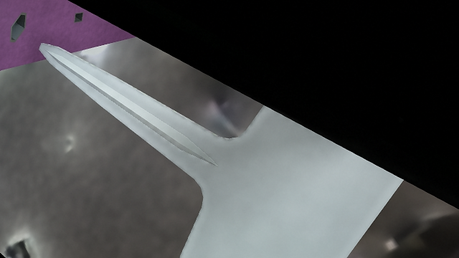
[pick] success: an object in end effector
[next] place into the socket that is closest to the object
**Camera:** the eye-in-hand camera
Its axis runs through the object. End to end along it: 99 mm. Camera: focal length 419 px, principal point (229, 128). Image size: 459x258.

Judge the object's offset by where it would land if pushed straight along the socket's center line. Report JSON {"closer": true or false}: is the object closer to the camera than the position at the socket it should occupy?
{"closer": false}
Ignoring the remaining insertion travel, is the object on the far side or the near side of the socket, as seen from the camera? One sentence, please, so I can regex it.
It is on the far side.
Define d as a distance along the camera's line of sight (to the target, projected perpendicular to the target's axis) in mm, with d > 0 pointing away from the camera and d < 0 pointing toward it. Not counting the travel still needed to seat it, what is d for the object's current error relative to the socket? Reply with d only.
5.0
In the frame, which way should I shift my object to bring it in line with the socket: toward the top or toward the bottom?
top
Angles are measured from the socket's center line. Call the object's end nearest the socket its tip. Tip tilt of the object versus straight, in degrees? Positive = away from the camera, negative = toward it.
-4°
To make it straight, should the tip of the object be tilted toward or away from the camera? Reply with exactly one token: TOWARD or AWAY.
AWAY
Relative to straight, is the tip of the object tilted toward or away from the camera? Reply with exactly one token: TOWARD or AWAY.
TOWARD
